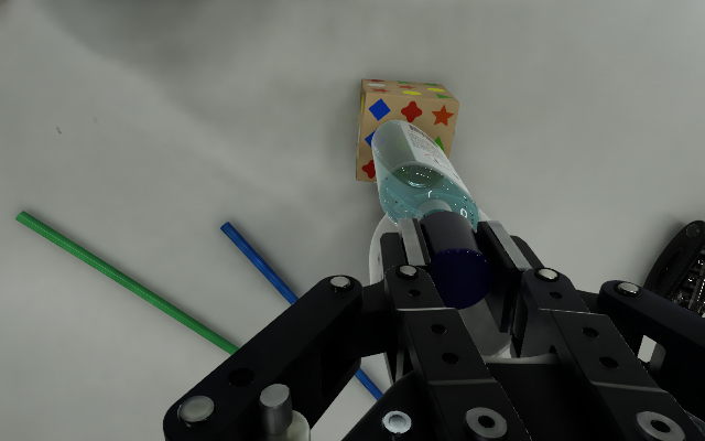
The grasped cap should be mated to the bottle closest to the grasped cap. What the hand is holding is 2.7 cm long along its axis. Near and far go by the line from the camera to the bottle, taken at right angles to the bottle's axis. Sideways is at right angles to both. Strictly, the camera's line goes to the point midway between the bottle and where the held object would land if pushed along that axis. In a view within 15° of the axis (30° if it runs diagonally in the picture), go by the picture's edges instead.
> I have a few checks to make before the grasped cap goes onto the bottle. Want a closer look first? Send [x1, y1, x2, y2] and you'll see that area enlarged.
[360, 170, 500, 310]
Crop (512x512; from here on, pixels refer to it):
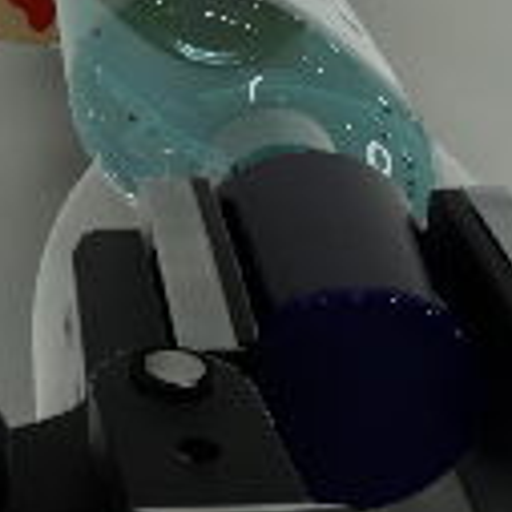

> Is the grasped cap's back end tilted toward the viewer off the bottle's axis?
No

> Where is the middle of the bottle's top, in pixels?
[270, 171]

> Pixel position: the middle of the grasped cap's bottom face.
[299, 252]

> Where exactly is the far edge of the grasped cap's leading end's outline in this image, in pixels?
[336, 342]

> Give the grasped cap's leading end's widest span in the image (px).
240 px

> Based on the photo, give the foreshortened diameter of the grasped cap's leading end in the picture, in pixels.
198 px

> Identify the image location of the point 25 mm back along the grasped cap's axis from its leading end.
[347, 400]

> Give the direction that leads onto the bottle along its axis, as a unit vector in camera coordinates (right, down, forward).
[-0.01, -0.42, 0.91]

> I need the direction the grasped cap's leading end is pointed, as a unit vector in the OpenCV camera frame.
[0.00, -0.49, 0.87]

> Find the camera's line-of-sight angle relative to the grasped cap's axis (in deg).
33°

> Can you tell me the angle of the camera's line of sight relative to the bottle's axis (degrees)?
26°

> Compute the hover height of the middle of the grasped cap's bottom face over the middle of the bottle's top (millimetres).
21.5 mm

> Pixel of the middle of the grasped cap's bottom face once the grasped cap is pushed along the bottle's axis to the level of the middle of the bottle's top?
[265, 166]

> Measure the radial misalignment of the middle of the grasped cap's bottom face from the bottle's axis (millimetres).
0.9 mm
